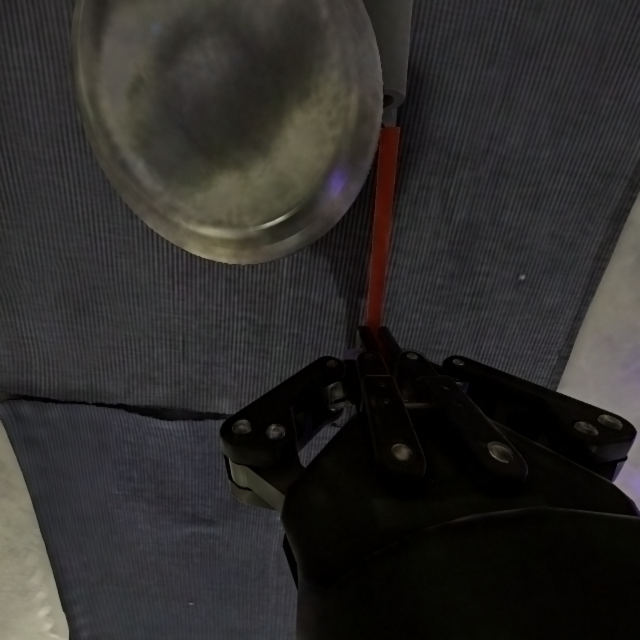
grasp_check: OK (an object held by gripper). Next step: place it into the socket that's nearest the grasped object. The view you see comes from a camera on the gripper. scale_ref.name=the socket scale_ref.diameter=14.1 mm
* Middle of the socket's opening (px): (378, 101)
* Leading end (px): (390, 128)
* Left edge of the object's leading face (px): (380, 129)
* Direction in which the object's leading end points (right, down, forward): [0.00, -0.91, -0.41]
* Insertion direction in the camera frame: [0.00, -0.95, -0.31]
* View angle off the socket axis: 69°
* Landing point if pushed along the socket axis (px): (392, 98)

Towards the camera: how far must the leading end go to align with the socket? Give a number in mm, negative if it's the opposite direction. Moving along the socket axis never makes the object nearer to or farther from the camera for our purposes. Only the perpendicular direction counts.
-2.0

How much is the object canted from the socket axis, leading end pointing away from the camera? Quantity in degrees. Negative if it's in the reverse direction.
-6

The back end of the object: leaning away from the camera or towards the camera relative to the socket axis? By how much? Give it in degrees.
Away, 6°

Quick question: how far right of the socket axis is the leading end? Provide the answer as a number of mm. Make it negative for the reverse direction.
+6.0

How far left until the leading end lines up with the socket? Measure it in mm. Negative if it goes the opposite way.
+6.0

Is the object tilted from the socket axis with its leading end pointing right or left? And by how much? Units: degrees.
Right, 1°

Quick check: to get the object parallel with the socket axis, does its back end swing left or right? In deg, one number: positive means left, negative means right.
-1
